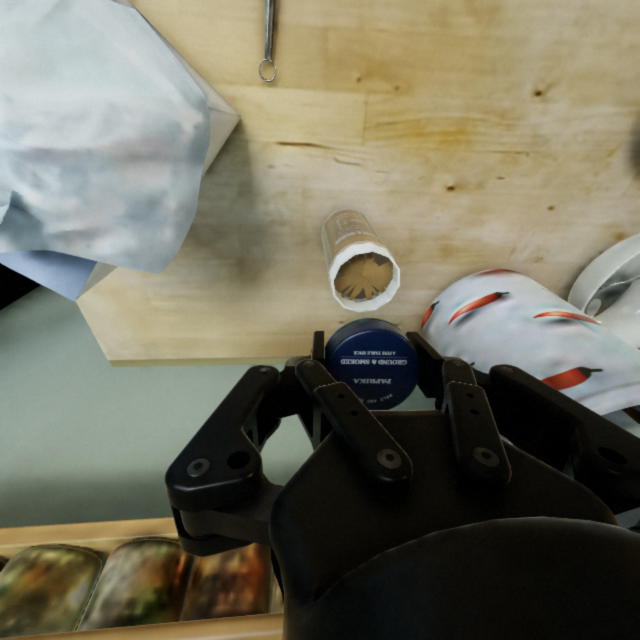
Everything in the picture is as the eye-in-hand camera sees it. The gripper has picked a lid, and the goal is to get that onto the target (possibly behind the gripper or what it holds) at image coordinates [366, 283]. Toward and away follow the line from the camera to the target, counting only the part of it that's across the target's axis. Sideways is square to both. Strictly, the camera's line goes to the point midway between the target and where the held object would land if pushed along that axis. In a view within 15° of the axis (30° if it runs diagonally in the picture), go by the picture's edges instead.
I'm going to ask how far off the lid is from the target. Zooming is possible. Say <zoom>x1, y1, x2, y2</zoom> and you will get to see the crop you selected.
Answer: <zoom>230, 170, 480, 420</zoom>
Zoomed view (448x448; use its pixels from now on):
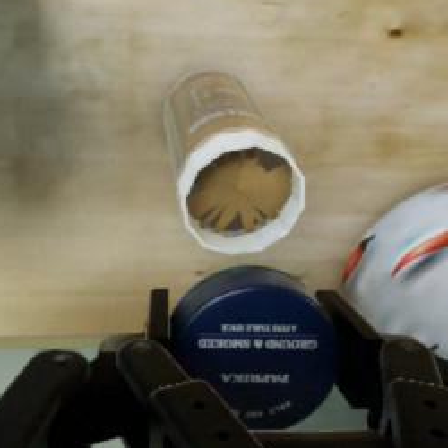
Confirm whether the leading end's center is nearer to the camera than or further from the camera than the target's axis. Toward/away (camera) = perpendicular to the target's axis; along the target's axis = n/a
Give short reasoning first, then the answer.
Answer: Leading end at [246, 340], target at [243, 202]
Gap along the axis ≈ 43.8 mm
Pushed straight on, it lands at [222, 264]
Its miss has a component of 50.2 px further from the camera
Scale that way ≈ 2.2 px/mm
Offset = 50.2 / 2.2 = 22.8 mm
Answer: Further
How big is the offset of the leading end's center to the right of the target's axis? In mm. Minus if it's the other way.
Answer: -15.2
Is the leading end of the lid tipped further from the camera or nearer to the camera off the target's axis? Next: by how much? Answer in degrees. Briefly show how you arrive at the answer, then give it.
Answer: Leading end at [246, 340]
10 mm back along its center line: [251, 355]
If it were straight, that would be at [252, 363]
The difference has a component of 6.3 px nearer to the camera
At about 2.29 px/mm, that's 6.3 / 2.29 = 2.8 mm
Its rear end leans asin(2.8 / 10) = 16° that way, so its leading end points further from the camera
Answer: Further, 16°
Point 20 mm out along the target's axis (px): [256, 230]
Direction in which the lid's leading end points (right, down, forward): [-0.02, -0.33, 0.95]
